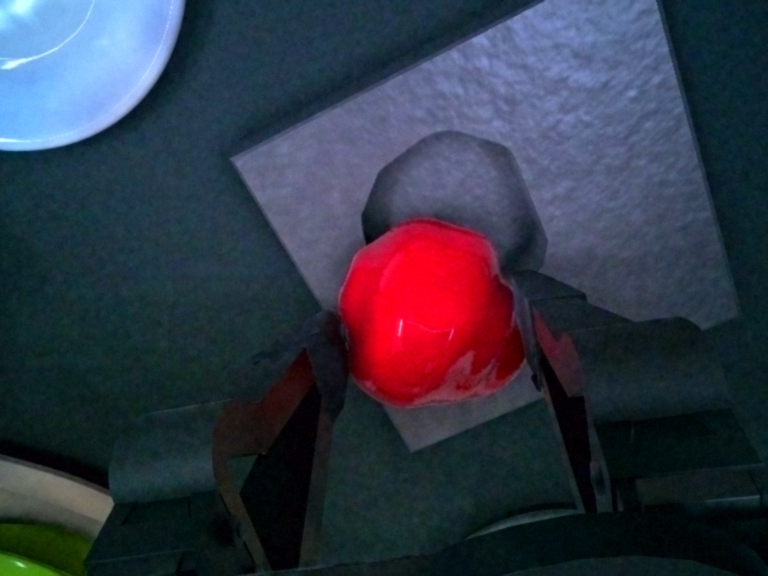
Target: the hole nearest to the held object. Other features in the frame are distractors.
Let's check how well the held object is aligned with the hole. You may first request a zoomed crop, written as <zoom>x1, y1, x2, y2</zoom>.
<zoom>270, 40, 730, 500</zoom>
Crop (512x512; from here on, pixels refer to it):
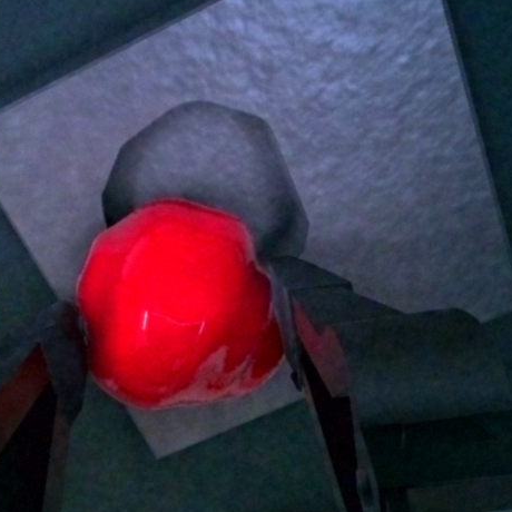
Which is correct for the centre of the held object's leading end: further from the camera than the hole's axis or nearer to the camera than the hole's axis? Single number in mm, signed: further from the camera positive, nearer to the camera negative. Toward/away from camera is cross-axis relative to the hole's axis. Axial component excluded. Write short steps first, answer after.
Leading end at [182, 303], hole at [205, 213]
Gap along the axis ≈ 14.0 mm
Pushed straight in, it lands at [175, 277]
Its miss has a component of 50.9 px further from the camera
Scale that way ≈ 3.49 px/mm
Offset = 50.9 / 3.49 = 14.6 mm
Answer: 14.6
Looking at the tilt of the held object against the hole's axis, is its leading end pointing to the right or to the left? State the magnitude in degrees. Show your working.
Leading end at [182, 303]
20 mm back along its center line: [182, 347]
If it were straight, that would be at [194, 347]
The difference has a component of 11.7 px to the left
At about 4.53 px/mm, that's 11.7 / 4.53 = 2.6 mm
Its back end leans asin(2.6 / 20) = 7° that way, so its leading end points to the right
Answer: 7° right
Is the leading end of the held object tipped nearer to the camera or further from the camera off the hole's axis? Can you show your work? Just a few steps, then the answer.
If it were straight, the held object would be seen about 31° from end-on
It's seen about 29° from end-on
Its back end leans 31 - 29 = 2° nearer to the camera, so its leading end points further from the camera
Answer: further
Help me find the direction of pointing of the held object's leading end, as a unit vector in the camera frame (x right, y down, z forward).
[0.07, -0.46, 0.89]
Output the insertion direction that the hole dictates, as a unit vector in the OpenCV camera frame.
[-0.07, -0.46, 0.89]
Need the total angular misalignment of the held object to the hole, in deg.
8
